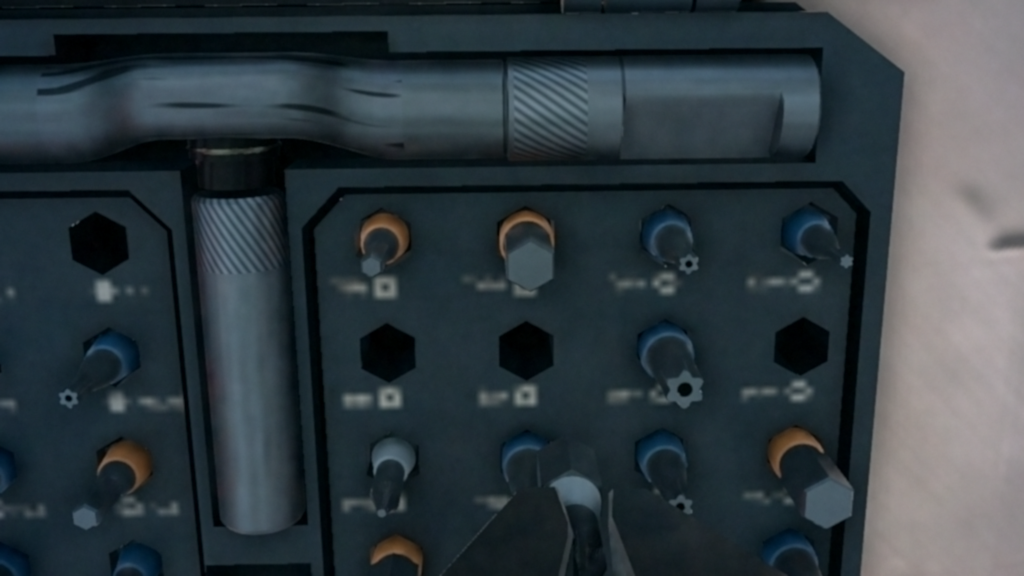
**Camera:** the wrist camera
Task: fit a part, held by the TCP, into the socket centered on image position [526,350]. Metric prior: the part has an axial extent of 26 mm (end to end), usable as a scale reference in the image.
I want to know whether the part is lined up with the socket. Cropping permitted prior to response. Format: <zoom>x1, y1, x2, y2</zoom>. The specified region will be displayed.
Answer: <zoom>320, 236, 660, 576</zoom>
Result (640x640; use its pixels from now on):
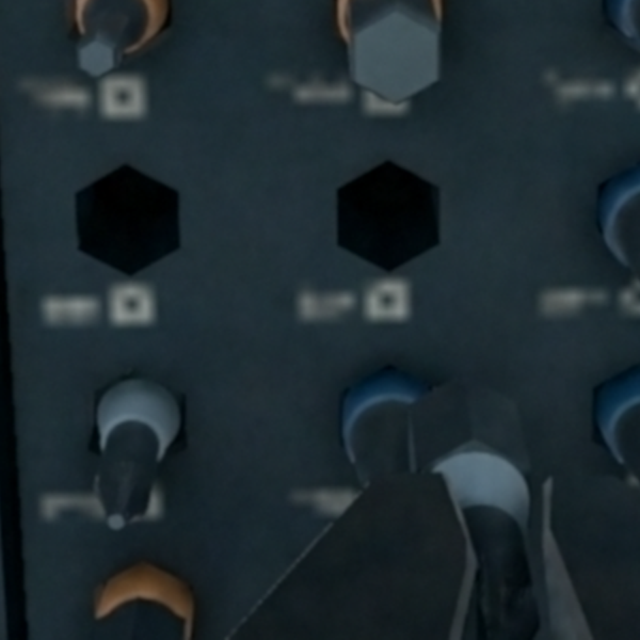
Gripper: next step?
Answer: Move the part 2.8 mm to the left and 7.3 mm toward the viewer. Then push it straight in.
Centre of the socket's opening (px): (389, 216)
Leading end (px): (461, 426)
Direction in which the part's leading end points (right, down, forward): [-0.02, -0.27, 0.96]
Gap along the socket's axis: 19.2 mm
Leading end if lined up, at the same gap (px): (400, 320)
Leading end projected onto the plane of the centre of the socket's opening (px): (442, 309)
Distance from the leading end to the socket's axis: 7.8 mm
